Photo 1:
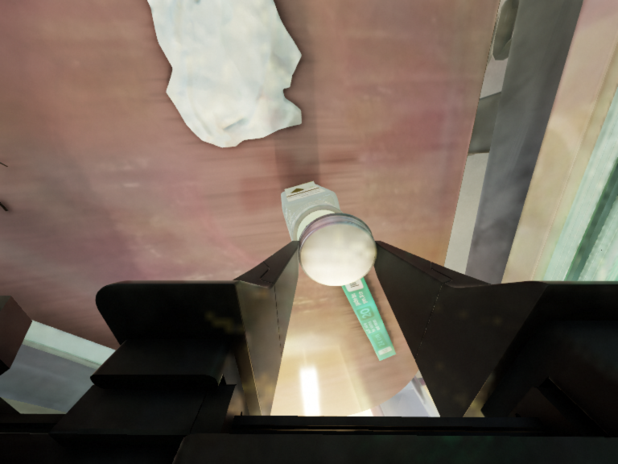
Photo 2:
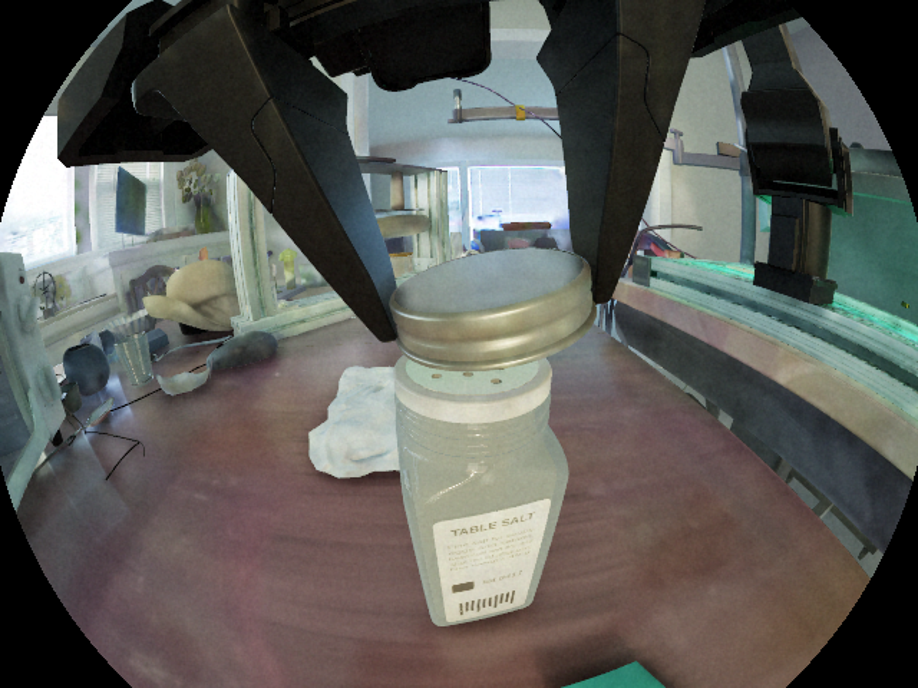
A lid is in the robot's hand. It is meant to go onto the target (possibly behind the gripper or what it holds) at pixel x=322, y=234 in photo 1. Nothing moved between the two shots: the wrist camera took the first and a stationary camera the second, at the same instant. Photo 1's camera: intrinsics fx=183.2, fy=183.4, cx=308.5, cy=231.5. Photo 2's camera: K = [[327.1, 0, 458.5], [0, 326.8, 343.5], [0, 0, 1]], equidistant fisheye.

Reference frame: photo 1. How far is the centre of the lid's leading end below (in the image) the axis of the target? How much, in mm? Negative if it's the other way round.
4
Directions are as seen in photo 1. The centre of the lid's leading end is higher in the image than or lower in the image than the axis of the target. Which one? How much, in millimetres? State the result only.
lower, 4 mm
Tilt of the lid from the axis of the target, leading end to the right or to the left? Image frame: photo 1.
right
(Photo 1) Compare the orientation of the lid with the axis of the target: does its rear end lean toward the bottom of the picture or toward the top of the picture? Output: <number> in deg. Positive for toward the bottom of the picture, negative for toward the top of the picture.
8
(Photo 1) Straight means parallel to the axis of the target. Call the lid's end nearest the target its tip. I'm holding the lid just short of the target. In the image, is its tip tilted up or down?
Up
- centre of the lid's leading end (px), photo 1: (335, 247)
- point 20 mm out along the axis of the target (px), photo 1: (330, 247)
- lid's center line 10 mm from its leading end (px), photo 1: (337, 257)
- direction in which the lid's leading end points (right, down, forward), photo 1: [0.02, -0.46, 0.89]
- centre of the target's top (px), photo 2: (472, 361)
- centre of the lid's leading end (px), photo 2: (495, 317)
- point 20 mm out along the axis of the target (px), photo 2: (471, 281)
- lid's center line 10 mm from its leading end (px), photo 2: (487, 274)
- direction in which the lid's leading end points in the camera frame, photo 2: [0.21, 0.86, 0.46]
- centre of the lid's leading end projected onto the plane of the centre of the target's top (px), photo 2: (494, 367)
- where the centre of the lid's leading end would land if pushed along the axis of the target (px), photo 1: (329, 239)
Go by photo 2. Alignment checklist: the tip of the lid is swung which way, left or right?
right
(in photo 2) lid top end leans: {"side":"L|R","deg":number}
{"side":"L","deg":10}
